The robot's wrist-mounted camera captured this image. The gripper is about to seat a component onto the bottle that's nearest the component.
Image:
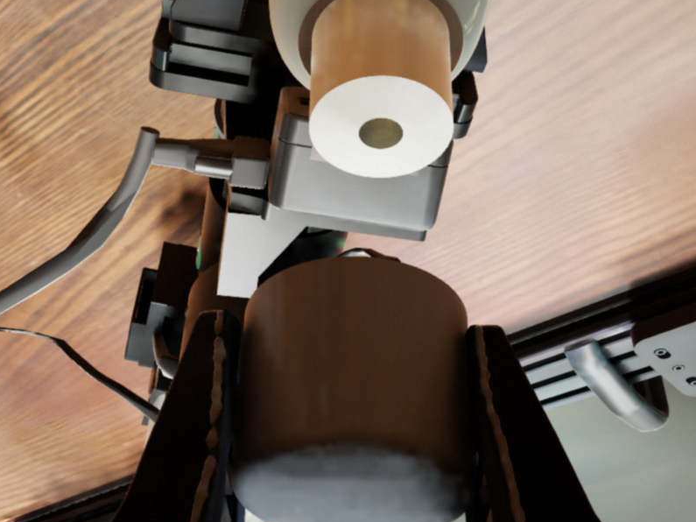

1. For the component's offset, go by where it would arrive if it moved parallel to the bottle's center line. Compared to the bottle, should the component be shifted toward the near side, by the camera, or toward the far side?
Toward the far side, 6.0 mm.
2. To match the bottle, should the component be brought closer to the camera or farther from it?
Farther
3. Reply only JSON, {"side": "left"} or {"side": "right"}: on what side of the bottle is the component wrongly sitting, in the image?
{"side": "left"}
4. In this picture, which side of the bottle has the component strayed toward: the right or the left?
It has strayed toward the left.
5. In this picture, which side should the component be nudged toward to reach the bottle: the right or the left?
It should be nudged toward the right.
